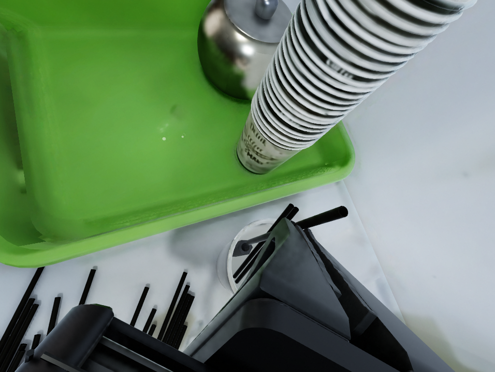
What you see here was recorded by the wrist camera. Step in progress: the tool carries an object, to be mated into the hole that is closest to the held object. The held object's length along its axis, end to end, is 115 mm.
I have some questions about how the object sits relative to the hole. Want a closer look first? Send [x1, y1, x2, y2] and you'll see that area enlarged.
[200, 190, 300, 290]
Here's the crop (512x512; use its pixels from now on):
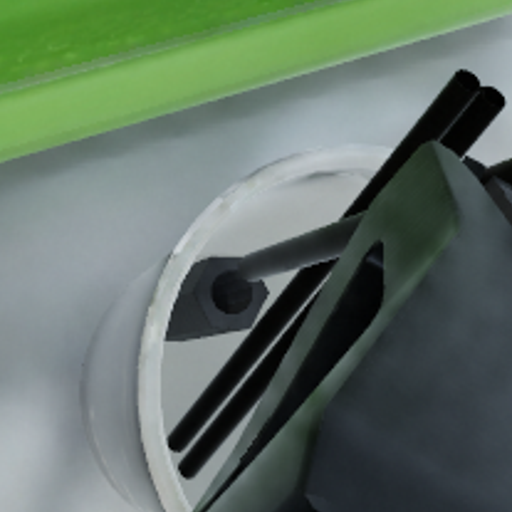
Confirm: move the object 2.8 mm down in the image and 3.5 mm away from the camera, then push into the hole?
Yes. It's already straight, so go ahead.
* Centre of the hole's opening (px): (231,292)
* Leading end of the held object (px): (251,267)
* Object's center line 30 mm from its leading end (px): (318,245)
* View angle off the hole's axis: 17 degrees
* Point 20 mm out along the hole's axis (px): (268,281)
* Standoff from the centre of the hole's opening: 24.3 mm
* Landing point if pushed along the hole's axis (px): (208,281)
